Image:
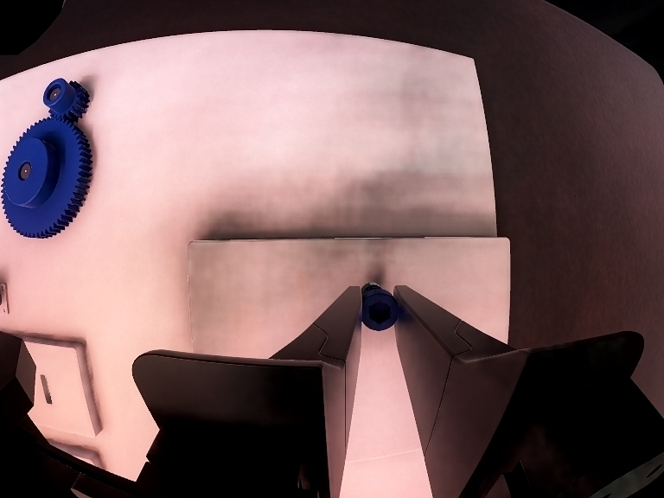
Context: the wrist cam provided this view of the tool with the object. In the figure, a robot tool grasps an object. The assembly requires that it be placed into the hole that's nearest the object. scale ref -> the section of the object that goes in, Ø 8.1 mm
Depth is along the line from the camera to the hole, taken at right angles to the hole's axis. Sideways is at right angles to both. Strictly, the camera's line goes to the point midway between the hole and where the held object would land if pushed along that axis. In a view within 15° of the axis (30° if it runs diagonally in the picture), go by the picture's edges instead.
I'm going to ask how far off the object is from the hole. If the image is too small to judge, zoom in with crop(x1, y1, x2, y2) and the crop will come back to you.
crop(340, 240, 440, 340)
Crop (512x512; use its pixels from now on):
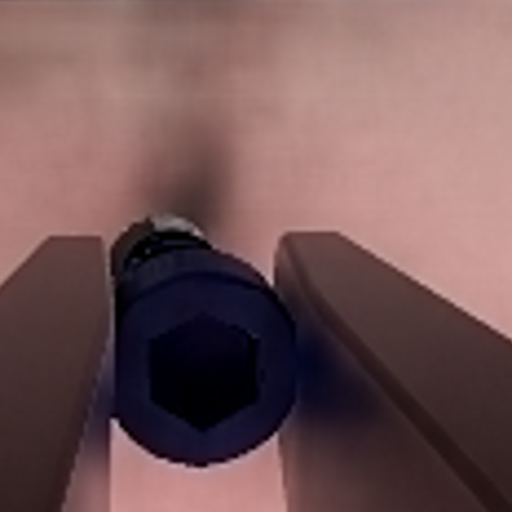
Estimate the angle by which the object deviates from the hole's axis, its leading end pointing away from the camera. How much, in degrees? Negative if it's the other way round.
10.4
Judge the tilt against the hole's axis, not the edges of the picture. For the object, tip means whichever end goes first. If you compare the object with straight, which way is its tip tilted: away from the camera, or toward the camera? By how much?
Away from the camera, 10.4 degrees
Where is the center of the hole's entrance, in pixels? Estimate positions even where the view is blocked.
(160, 272)
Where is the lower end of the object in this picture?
(171, 278)
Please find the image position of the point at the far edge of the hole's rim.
(208, 291)
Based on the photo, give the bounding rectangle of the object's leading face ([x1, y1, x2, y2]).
[119, 226, 222, 328]
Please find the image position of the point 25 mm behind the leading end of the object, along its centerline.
(198, 356)
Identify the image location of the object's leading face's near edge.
(124, 257)
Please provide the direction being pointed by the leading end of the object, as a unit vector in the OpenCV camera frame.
[0.06, -0.06, 1.00]
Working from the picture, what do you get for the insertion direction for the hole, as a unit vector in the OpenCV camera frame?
[-0.17, 0.02, 0.99]
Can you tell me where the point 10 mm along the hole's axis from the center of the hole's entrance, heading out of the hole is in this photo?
(198, 287)
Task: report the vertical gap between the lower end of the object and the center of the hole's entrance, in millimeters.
3.4 mm
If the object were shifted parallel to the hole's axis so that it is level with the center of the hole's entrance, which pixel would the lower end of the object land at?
(158, 273)
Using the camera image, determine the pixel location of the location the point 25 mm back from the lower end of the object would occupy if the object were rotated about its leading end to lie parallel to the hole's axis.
(285, 323)
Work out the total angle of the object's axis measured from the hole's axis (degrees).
13.9°
